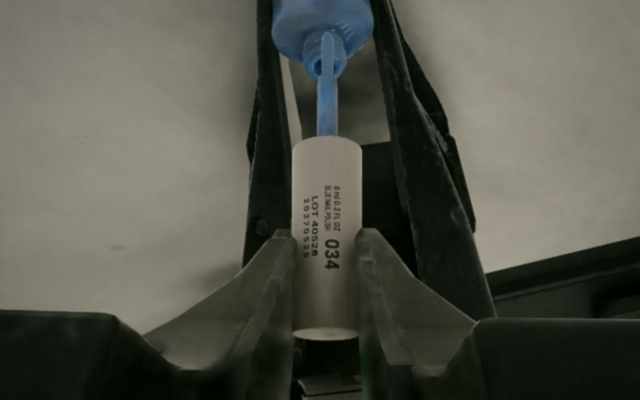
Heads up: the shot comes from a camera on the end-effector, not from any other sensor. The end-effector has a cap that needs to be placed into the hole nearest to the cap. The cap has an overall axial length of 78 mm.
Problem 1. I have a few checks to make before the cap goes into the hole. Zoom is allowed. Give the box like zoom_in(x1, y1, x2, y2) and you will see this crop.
zoom_in(240, 0, 420, 180)
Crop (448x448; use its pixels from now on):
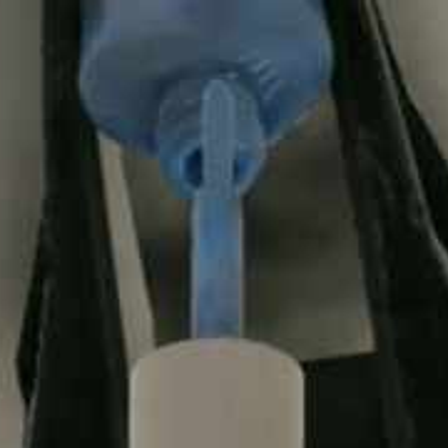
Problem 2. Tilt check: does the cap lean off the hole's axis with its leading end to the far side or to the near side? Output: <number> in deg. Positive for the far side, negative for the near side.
-19
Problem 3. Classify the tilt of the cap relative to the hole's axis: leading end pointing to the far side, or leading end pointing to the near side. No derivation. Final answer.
Near side
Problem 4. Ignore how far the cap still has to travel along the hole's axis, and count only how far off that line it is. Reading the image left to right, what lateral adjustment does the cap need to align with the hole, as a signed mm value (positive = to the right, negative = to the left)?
-1.5 mm
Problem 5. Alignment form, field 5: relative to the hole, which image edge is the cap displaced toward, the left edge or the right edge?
Right edge
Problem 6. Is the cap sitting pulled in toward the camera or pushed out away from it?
Pulled in toward the camera, 17.8 mm.
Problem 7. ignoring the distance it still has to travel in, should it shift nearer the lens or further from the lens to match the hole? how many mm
further from the lens, 17.8 mm
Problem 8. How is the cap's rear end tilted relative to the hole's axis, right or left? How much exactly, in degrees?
Left, 4 degrees
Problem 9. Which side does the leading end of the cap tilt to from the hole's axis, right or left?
Right
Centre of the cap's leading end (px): (218,83)
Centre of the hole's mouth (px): (211,169)
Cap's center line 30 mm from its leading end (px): (216,338)
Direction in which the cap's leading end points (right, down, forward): [0.01, -0.93, 0.38]
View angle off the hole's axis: 37 degrees
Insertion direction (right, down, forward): [-0.04, -0.75, 0.66]
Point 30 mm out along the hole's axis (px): (226,345)
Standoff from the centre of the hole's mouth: 9.1 mm
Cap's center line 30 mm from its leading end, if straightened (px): (235,271)
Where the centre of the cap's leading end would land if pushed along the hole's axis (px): (213,34)
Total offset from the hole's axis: 17.8 mm
